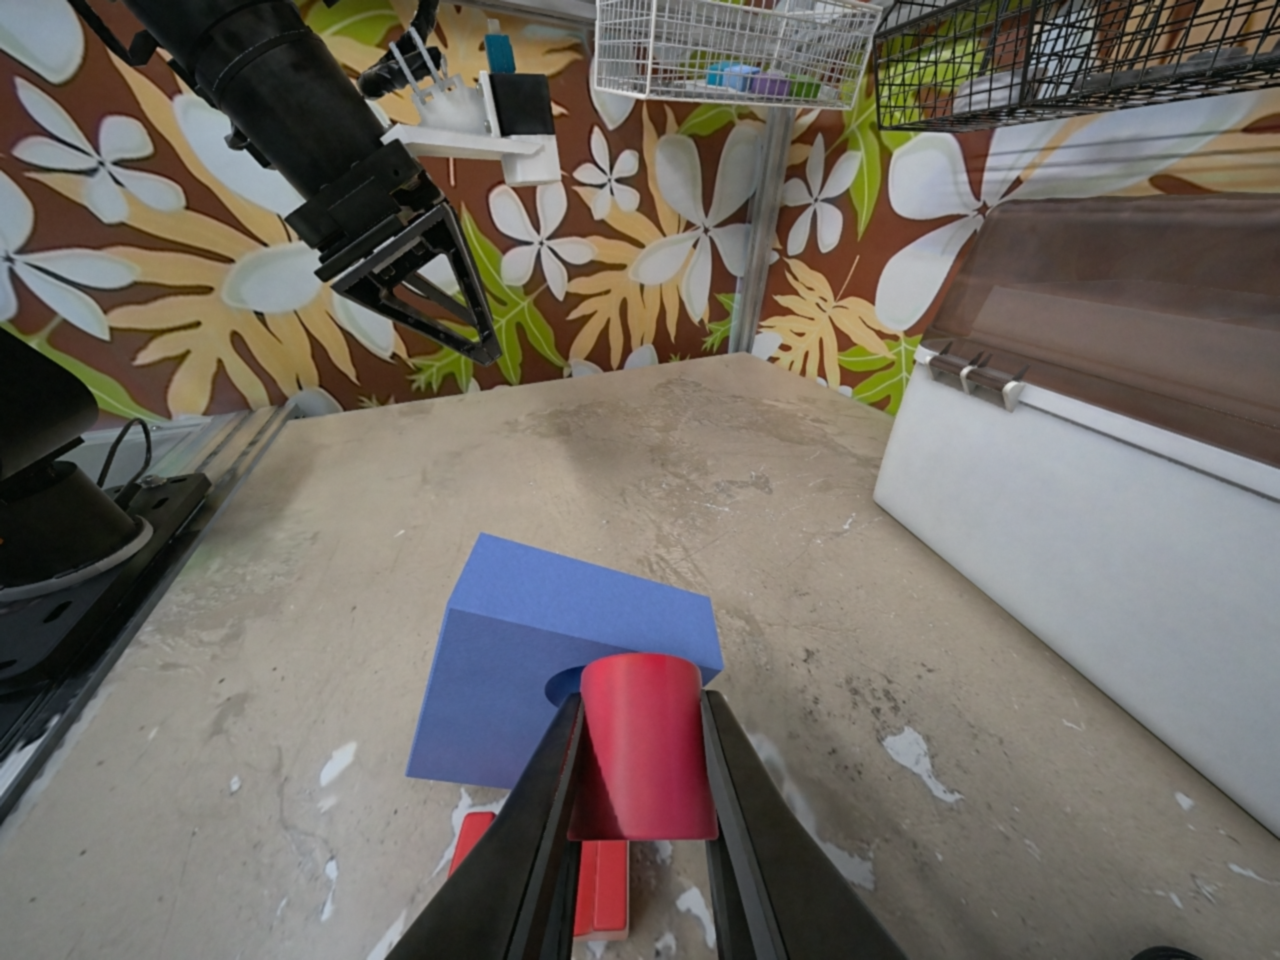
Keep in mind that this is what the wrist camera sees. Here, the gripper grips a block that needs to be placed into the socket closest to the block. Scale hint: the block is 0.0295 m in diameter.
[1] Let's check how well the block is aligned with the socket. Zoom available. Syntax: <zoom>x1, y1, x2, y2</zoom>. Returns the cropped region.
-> <zoom>480, 510, 930, 960</zoom>
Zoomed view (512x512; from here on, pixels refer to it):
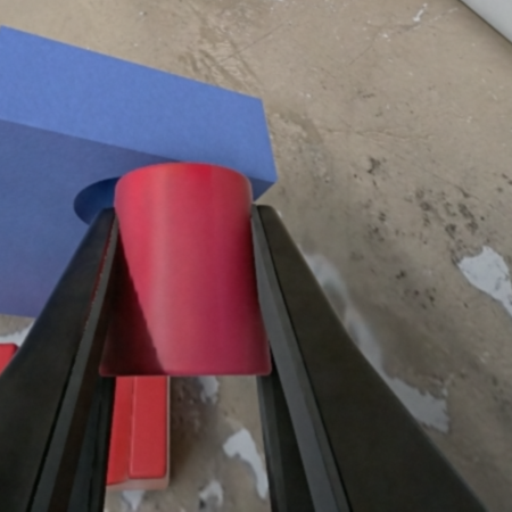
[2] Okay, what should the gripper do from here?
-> Swing the block's back end 11° toward the camera, pivoting on its leading end. Move the block 0.011 m left and 0.023 m away from the camera. Then guide it straight in.
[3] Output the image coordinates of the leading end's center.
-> [183, 185]
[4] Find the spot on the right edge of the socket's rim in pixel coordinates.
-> [196, 208]
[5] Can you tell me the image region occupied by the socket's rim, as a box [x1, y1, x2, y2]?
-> [73, 176, 196, 235]
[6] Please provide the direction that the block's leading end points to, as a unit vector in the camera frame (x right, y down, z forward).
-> [-0.01, -0.72, 0.69]
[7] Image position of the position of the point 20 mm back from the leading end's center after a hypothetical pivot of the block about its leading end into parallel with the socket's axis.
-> [185, 294]
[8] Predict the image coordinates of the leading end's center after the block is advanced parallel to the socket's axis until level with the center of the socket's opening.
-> [183, 161]
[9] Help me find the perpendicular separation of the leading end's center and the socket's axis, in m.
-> 0.025 m
